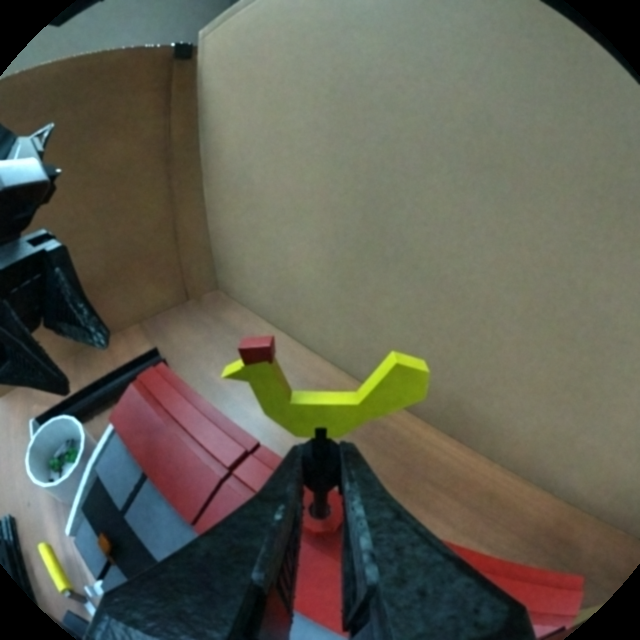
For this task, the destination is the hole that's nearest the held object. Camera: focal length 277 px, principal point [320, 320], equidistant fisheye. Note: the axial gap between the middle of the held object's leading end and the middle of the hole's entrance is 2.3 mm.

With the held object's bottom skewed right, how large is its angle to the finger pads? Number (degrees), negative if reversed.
0

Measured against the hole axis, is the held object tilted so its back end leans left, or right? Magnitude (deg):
1 degree left

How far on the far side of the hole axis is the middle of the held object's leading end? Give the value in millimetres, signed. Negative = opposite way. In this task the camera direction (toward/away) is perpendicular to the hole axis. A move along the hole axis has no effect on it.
-4.4

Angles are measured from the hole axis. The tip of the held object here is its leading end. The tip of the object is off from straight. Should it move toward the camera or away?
away
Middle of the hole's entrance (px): [319, 509]
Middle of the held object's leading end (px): [320, 517]
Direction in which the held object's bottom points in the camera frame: [0.00, 0.89, 0.45]
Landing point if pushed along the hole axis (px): [320, 518]
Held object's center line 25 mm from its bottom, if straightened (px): [321, 501]
